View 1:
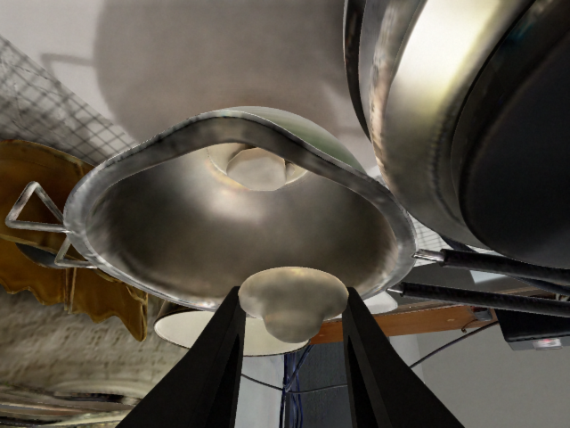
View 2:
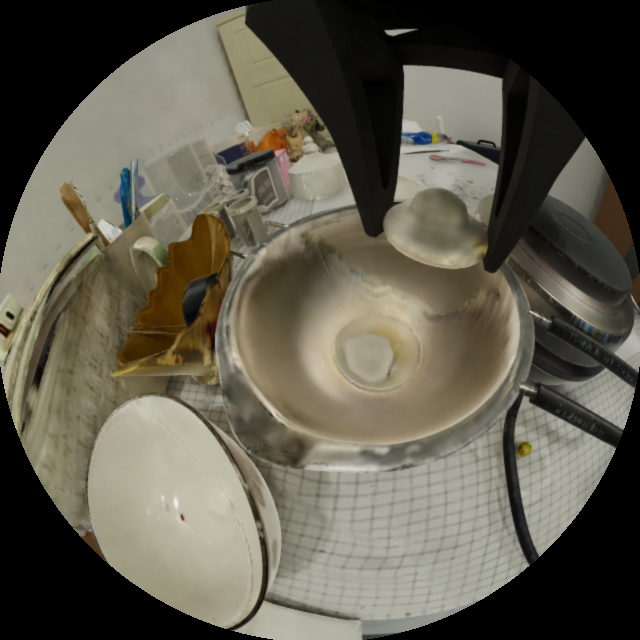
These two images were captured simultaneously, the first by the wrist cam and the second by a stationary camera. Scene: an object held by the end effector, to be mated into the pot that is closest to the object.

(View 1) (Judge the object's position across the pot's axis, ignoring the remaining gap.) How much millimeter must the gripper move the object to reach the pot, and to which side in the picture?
17.0 mm to the left

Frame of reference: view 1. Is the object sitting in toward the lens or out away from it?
in

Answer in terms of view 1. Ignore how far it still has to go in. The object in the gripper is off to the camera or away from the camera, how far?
To the camera, 13.4 mm.

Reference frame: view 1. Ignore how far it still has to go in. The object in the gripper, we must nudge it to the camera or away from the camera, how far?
Away from the camera, 13.4 mm.

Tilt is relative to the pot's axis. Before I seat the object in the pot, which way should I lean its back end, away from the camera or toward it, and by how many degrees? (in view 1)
Away from the camera, by 2 degrees.

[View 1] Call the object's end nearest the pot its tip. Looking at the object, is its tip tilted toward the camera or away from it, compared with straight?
away

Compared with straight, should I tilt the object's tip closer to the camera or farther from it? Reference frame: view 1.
Closer to the camera.
